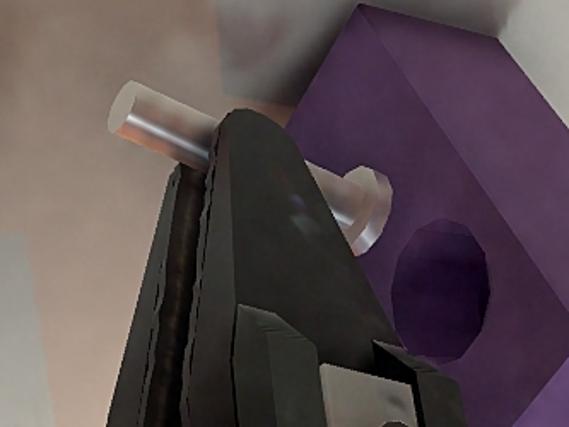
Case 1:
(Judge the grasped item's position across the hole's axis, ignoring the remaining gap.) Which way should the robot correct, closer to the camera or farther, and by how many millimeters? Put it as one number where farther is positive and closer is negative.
-6.7 mm
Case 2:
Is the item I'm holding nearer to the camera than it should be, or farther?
It's farther than it should be.
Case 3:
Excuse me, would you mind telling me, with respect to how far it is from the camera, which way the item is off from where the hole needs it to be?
Too far from the camera
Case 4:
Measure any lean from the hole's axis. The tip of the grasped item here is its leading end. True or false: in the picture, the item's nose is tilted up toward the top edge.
False
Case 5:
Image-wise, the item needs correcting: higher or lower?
Lower
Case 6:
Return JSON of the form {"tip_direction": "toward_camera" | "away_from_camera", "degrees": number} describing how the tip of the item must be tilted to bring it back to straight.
{"tip_direction": "away_from_camera", "degrees": 6}
